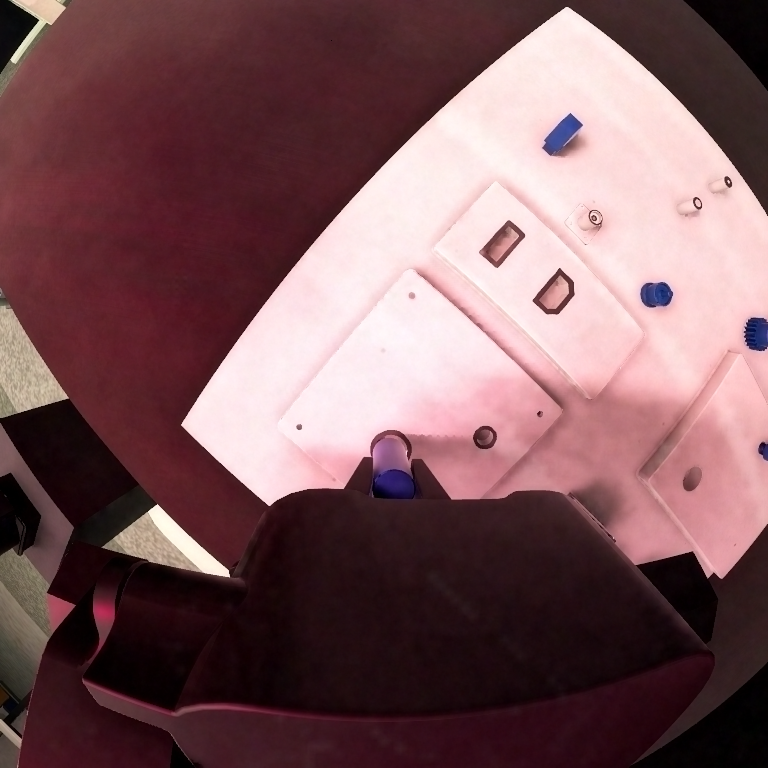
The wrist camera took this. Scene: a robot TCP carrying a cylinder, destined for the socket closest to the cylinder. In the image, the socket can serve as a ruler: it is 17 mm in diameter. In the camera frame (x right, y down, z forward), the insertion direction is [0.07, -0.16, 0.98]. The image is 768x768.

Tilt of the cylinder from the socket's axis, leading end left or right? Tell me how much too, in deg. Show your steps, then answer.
Leading end at [389, 453]
30 mm back along its center line: [391, 472]
If it were straight, that would be at [384, 477]
The difference has a component of 6.0 px right
At about 2.4 px/mm, that's 6.0 / 2.4 = 2.5 mm
Its back end leans asin(2.5 / 30) = 5° that way, so its leading end points left
Answer: left, 5 deg
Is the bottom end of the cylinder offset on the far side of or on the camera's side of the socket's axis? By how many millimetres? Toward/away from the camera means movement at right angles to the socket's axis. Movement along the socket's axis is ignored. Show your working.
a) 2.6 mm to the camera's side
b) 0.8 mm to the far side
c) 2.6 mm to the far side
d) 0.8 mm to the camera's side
Leading end at [389, 453], socket at [390, 450]
Gap along the axis ≈ 12.1 mm
Pushed straight in, it lands at [390, 445]
Its miss has a component of 4.7 px towards the camera
Scale that way ≈ 1.8 px/mm
Offset = 4.7 / 1.8 = 2.6 mm
Answer: a
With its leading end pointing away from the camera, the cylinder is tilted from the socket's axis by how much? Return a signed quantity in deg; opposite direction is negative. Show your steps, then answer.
If it were straight, the cylinder would be seen about 20° from end-on
It's seen about 16° from end-on
Its back end leans 20 - 16 = 4° towards the camera, so its leading end points away from the camera
Answer: 4
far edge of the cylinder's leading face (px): [386, 468]
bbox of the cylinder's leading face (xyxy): [372, 437, 405, 468]
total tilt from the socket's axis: 7 deg
